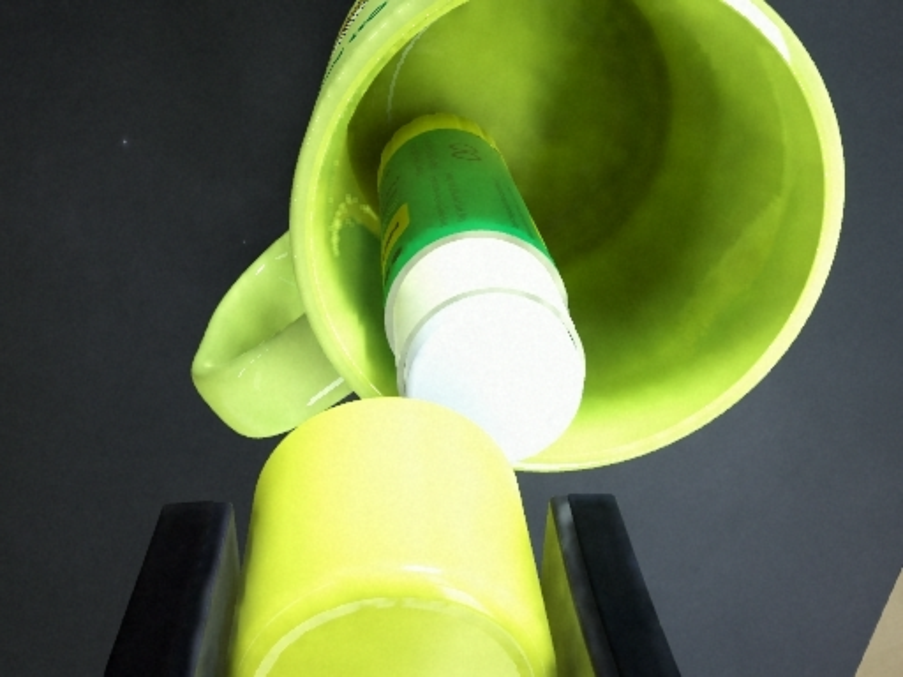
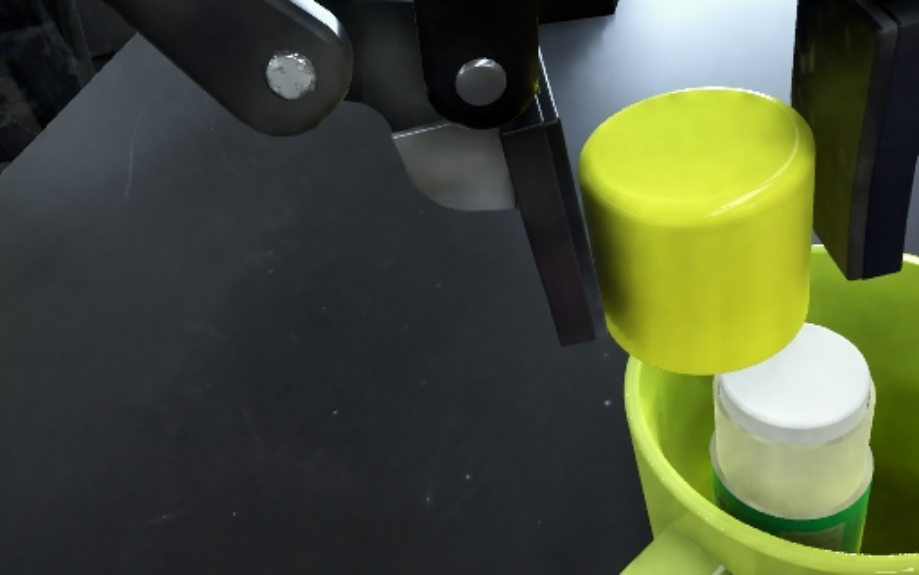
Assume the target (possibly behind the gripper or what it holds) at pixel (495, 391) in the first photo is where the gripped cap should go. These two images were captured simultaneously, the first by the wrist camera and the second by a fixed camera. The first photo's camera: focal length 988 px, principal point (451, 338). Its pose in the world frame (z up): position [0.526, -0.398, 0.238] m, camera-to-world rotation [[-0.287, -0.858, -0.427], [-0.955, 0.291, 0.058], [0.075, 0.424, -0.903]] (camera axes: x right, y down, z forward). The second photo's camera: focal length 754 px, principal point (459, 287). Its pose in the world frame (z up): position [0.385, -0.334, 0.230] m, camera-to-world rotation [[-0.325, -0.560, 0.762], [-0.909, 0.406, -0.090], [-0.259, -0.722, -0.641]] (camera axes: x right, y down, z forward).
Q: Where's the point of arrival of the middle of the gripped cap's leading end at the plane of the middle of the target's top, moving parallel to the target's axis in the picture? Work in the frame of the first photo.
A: (385, 409)
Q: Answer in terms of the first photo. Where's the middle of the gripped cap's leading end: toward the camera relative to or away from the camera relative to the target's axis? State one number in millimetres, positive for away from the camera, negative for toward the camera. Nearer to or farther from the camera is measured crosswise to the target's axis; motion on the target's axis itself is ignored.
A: 0.5
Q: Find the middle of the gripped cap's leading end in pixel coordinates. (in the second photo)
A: (701, 299)
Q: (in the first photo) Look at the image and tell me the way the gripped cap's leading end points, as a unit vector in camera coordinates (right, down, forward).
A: [-0.07, -0.44, 0.90]
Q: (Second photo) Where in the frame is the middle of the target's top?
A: (791, 369)
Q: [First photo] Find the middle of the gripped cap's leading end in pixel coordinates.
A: (387, 511)
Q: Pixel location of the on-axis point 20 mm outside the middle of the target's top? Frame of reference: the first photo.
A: (514, 470)
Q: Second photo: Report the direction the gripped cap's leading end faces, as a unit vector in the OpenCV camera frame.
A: [0.26, 0.71, 0.65]
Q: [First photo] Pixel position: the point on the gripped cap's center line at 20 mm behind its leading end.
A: (390, 633)
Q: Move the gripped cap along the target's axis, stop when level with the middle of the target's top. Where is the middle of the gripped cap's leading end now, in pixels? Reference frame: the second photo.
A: (708, 396)
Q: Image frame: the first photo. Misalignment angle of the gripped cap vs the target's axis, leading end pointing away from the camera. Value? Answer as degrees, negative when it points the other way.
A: -0.7
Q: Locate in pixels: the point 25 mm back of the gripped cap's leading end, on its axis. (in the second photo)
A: (691, 170)
